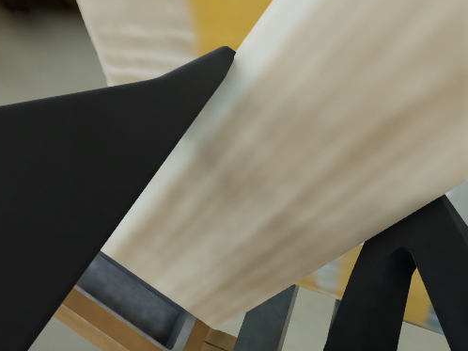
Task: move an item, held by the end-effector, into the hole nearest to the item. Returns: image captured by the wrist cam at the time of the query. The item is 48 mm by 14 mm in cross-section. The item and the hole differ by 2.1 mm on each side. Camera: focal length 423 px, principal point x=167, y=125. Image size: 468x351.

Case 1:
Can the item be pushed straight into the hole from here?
No. Swing the item's back end 6 degrees toward the bottom of the picture and 8 degrees nearer to the camera, pivoting on its leading end. Then slide it straight in.

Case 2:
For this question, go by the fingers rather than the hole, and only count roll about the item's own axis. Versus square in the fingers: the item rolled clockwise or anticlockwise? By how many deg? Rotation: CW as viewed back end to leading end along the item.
Clockwise, 1 degree

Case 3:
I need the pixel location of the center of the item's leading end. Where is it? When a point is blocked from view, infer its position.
x=163, y=273

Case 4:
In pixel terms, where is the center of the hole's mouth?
x=128, y=293

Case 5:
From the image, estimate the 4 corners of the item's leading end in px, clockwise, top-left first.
x=115, y=218, x=227, y=296, x=215, y=332, x=94, y=248

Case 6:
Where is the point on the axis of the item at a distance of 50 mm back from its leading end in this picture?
x=243, y=199

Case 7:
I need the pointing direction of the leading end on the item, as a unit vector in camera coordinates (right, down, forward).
[-0.42, 0.62, 0.66]

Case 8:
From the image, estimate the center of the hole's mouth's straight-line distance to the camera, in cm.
18.5 cm

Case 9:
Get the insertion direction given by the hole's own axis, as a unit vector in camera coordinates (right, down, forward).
[-0.38, 0.50, 0.78]

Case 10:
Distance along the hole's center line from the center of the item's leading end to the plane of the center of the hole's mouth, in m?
0.0365 m

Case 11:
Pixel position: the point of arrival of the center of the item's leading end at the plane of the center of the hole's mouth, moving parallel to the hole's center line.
x=130, y=293
